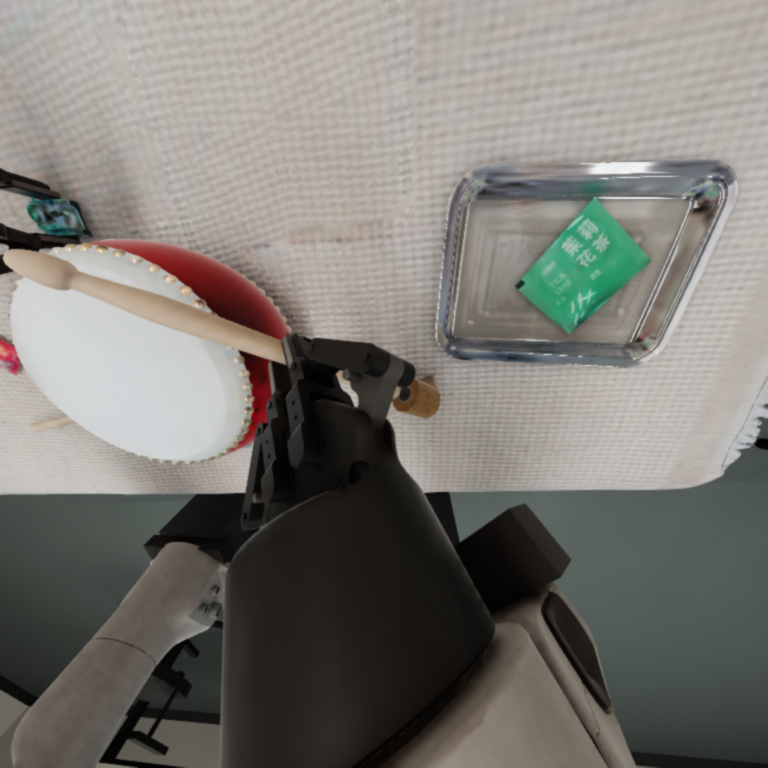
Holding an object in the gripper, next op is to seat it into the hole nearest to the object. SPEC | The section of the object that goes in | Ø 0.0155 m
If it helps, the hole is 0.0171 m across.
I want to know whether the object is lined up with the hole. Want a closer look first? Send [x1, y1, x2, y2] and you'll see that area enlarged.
[340, 340, 440, 440]
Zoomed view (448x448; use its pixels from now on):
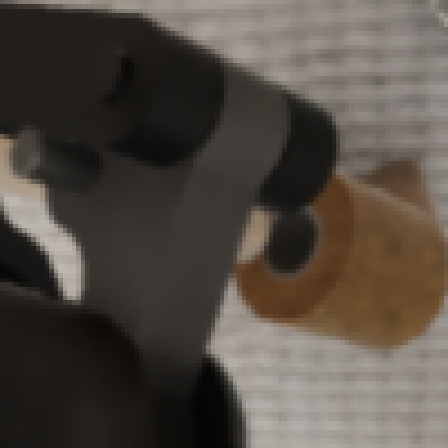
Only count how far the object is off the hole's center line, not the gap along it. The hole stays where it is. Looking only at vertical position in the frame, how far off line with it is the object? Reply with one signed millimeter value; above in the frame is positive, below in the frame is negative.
-1.8 mm
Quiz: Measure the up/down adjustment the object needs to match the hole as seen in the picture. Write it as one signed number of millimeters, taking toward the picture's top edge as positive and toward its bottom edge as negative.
+1.8 mm
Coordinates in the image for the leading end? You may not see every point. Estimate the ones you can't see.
[249, 233]
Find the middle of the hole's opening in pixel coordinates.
[290, 241]
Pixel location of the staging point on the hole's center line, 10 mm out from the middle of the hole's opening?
[263, 231]
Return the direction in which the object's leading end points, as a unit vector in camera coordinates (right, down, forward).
[0.69, 0.25, 0.68]
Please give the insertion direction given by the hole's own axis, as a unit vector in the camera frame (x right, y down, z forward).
[0.72, 0.27, 0.65]
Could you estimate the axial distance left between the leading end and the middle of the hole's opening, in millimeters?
15.9 mm
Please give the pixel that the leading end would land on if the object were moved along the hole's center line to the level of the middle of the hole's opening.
[292, 249]
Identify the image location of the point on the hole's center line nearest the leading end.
[247, 225]
